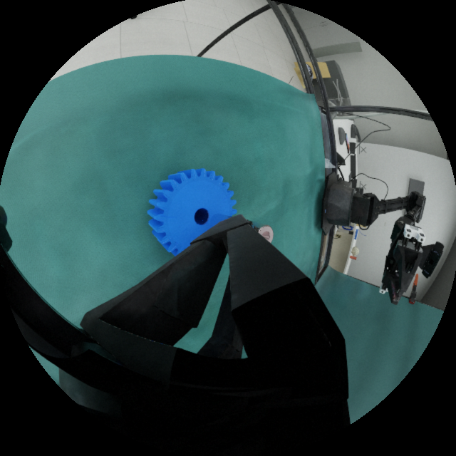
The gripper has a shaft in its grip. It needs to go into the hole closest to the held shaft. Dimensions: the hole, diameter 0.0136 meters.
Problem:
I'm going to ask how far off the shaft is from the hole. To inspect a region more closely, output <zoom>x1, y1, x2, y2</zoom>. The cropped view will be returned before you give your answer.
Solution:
<zoom>150, 170, 250, 270</zoom>
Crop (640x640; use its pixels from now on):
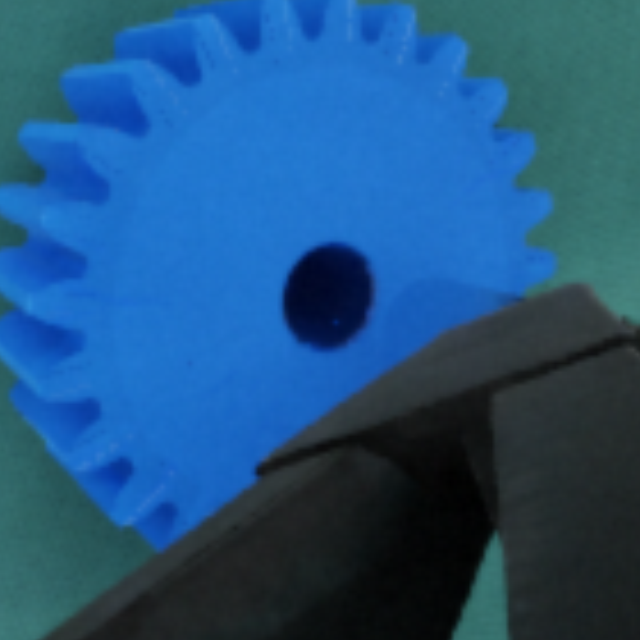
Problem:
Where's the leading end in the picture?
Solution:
(428, 328)
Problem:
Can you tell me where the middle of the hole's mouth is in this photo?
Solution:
(331, 297)
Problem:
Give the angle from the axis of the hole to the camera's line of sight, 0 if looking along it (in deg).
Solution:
32.4
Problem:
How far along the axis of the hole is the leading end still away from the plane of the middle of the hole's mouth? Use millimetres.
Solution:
22 mm
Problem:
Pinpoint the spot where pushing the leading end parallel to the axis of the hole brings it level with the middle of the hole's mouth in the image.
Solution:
(331, 296)
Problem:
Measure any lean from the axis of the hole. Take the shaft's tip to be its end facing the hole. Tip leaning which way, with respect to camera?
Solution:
Away from the camera.
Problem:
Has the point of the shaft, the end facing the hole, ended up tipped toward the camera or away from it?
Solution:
Away from it
